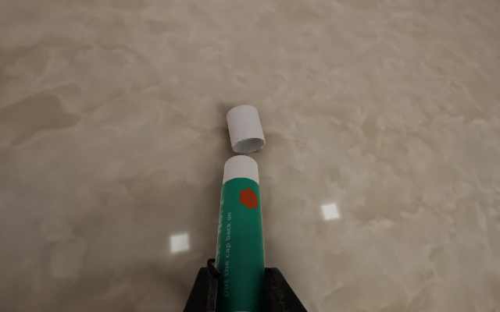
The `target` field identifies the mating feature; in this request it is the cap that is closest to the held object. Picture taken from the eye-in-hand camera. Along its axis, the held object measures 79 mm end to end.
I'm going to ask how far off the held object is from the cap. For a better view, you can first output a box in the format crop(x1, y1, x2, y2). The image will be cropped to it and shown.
crop(130, 82, 360, 312)
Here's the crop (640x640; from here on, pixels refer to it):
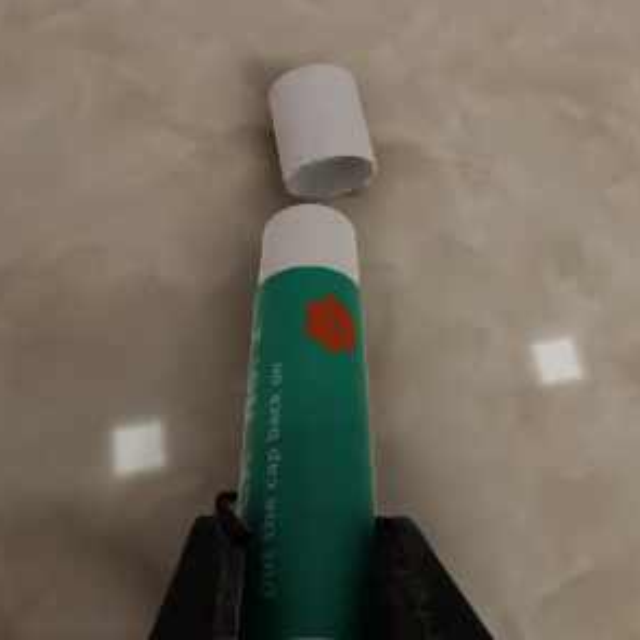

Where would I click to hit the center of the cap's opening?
[330, 177]

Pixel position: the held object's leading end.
[309, 235]

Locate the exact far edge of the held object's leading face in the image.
[313, 265]

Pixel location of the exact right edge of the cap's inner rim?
[374, 168]

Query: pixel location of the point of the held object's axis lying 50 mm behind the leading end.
[307, 495]

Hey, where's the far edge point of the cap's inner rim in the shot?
[333, 194]

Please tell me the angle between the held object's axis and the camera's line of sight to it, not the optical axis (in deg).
46 degrees

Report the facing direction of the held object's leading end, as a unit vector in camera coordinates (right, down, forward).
[-0.02, -0.69, 0.72]

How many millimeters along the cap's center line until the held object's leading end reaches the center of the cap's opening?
12.8 mm

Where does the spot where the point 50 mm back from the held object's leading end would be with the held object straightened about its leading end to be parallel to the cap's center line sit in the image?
[364, 513]

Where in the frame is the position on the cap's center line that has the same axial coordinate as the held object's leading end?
[343, 234]

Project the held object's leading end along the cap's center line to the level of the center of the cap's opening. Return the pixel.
[297, 177]

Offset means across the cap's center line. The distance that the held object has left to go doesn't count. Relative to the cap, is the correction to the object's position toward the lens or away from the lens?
Away from the lens

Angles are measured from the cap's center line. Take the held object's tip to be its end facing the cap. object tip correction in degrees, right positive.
-8

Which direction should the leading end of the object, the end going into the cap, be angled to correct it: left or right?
left

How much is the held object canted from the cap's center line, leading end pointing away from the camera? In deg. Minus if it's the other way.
+25

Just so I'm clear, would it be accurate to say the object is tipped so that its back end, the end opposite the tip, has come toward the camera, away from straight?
Yes
